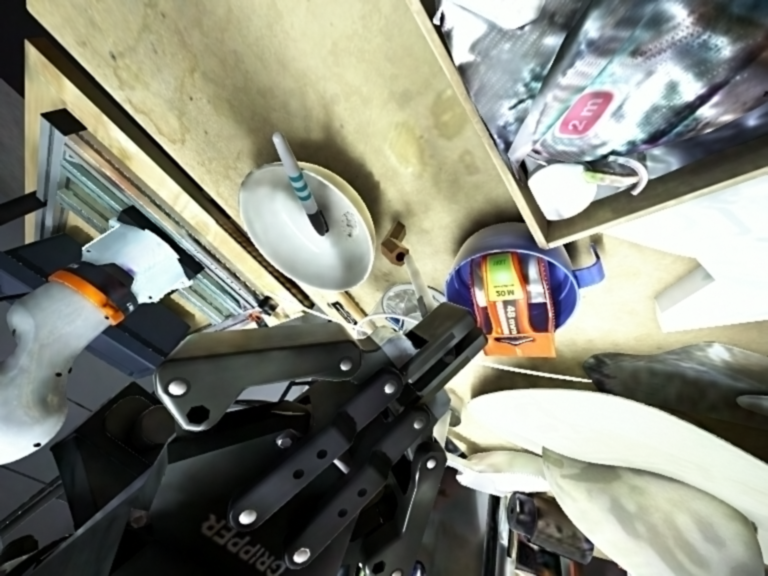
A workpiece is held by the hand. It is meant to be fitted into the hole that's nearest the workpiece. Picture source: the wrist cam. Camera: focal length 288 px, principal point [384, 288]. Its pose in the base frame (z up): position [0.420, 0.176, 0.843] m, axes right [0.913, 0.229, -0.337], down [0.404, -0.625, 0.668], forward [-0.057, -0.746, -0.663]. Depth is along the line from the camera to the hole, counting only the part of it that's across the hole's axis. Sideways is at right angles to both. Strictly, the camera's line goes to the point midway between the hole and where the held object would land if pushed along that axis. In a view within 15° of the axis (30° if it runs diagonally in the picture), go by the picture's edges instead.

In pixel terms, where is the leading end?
[408, 259]
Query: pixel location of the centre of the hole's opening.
[400, 256]
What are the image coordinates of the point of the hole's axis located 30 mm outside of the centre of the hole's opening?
[415, 270]
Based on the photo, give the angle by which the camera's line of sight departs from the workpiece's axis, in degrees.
17°
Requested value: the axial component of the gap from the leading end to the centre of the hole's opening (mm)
8.9 mm
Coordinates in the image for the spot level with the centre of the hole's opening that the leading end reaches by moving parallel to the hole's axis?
[404, 255]
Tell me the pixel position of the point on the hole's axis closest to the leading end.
[404, 260]
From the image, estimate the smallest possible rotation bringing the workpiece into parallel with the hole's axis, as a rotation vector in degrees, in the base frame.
[0, 17, -9]
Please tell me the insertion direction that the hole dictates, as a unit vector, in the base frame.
[-0.54, -0.41, -0.73]
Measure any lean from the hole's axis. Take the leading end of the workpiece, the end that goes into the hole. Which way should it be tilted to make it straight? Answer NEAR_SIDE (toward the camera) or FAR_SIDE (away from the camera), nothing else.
NEAR_SIDE
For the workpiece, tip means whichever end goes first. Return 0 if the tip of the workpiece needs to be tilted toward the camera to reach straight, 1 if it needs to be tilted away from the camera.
0
